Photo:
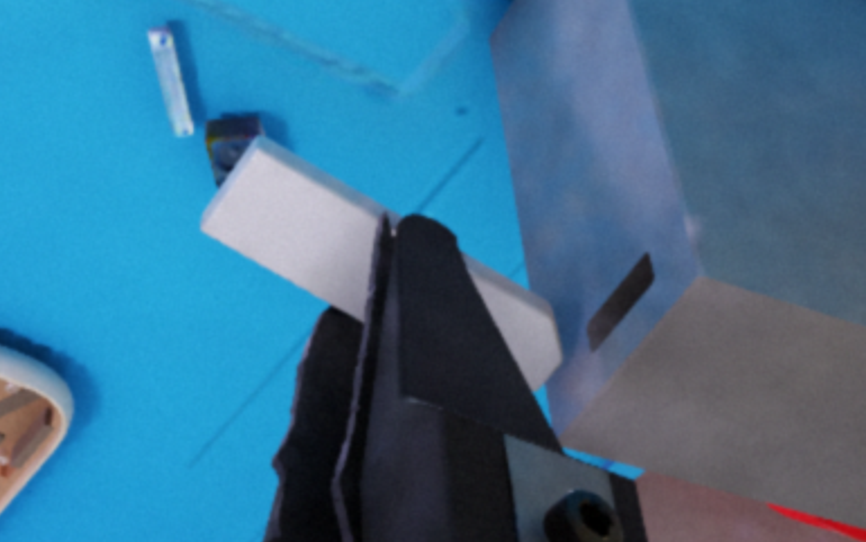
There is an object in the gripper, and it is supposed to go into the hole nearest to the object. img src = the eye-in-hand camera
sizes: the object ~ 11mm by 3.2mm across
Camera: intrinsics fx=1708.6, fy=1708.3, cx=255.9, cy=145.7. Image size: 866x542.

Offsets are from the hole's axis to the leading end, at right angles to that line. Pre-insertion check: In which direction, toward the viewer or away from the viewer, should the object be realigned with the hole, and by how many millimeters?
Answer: Toward the viewer, 7 mm
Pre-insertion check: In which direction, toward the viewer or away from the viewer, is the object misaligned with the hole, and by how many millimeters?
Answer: Away from the viewer, 7 mm
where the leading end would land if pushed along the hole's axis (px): [565, 369]
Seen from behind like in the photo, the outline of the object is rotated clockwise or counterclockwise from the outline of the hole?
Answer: counterclockwise
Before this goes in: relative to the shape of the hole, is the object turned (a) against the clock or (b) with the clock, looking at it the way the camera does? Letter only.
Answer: a
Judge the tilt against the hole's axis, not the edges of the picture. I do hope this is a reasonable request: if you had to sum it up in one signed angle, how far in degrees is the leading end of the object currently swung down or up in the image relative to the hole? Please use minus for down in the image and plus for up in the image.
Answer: -13°
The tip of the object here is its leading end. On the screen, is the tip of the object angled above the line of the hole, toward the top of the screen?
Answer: No
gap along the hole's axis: 1 mm
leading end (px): [552, 365]
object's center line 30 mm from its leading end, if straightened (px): [277, 287]
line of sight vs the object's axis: 67°
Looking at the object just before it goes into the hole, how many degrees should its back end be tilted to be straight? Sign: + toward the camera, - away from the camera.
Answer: +4°
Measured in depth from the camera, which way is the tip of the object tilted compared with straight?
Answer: Toward the camera
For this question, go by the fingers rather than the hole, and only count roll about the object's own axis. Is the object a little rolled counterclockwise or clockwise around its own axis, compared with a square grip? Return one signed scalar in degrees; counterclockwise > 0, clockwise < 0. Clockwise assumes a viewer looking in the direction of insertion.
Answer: 12
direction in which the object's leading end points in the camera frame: [0.85, 0.49, 0.18]
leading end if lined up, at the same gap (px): [606, 299]
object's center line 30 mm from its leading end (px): [299, 220]
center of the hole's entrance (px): [619, 303]
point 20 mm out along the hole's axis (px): [434, 247]
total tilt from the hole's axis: 13°
